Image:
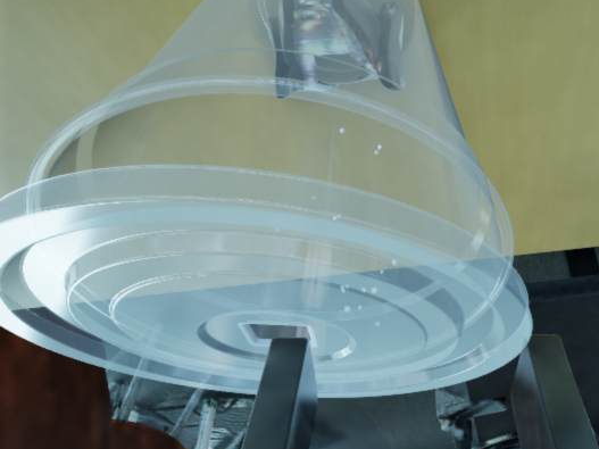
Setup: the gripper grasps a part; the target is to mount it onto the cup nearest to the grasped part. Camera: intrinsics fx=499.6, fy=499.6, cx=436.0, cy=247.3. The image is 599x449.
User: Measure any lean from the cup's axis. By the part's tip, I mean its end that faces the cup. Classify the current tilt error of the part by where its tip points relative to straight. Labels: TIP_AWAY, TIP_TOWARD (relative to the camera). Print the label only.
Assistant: TIP_TOWARD
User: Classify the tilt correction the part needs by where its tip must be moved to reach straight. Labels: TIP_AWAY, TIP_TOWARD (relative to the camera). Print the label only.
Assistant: TIP_AWAY
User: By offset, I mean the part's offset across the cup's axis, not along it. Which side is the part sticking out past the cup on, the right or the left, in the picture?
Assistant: left
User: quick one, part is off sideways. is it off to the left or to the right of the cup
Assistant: to the left
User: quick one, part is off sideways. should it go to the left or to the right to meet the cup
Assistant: to the right
